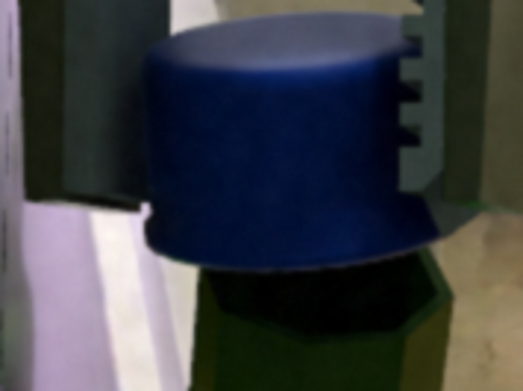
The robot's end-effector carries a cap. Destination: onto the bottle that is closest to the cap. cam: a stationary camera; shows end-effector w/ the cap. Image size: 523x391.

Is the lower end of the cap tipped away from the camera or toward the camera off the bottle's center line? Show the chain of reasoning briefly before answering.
If it were straight, the cap would be seen about 60° from end-on
It's seen about 74° from end-on
Its upper end leans 74 - 60 = 14° away from the camera, so its lower end points toward the camera
=> Toward

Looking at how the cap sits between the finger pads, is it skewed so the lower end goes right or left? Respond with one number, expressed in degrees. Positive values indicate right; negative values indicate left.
1

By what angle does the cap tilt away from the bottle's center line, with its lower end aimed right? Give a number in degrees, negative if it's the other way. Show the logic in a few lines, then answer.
Lower end at (306, 223)
10 mm back along its center line: (298, 124)
If it were straight, that would be at (315, 134)
The difference has a component of 18.2 px left
At about 10.44 px/mm, that's 18.2 / 10.44 = 1.7 mm
Its upper end leans asin(1.7 / 10) = 10° that way, so its lower end points right
=> 10
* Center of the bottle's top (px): (326, 276)
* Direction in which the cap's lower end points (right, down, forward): [0.05, 0.96, 0.28]
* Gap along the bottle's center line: 5.4 mm
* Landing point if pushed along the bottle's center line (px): (302, 270)
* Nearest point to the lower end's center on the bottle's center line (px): (331, 229)
